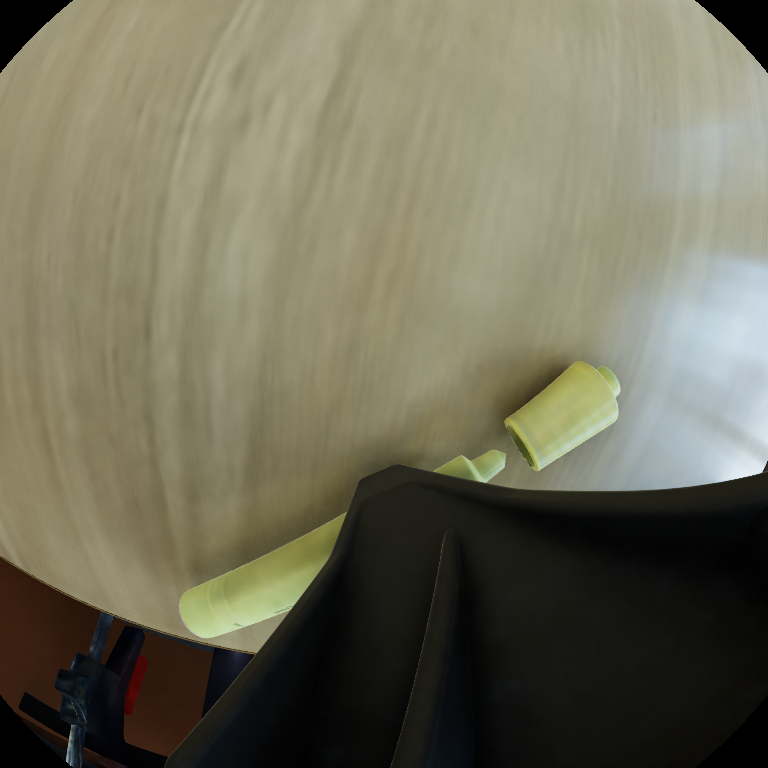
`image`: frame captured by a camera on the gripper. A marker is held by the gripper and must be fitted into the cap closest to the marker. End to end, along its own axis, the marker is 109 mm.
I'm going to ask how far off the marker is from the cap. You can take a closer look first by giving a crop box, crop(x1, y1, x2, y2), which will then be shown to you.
crop(460, 400, 560, 500)
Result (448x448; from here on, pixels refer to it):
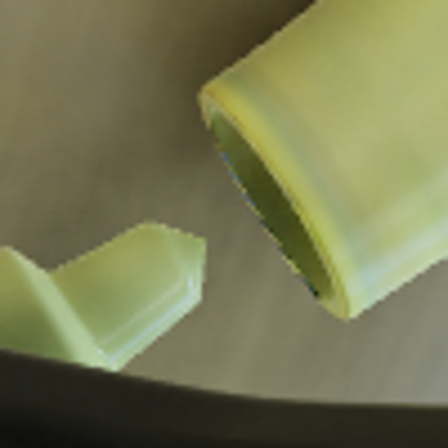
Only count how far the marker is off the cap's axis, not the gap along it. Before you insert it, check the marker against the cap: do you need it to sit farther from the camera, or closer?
Farther
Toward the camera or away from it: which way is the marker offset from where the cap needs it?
Toward
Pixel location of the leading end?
(204, 239)
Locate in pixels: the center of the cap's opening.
(272, 206)
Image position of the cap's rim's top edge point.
(211, 111)
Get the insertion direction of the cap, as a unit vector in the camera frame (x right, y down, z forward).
[0.83, -0.54, -0.10]
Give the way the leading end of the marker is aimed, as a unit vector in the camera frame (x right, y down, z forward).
[0.83, -0.56, -0.08]
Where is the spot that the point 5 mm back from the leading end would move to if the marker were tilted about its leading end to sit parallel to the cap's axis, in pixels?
(126, 291)
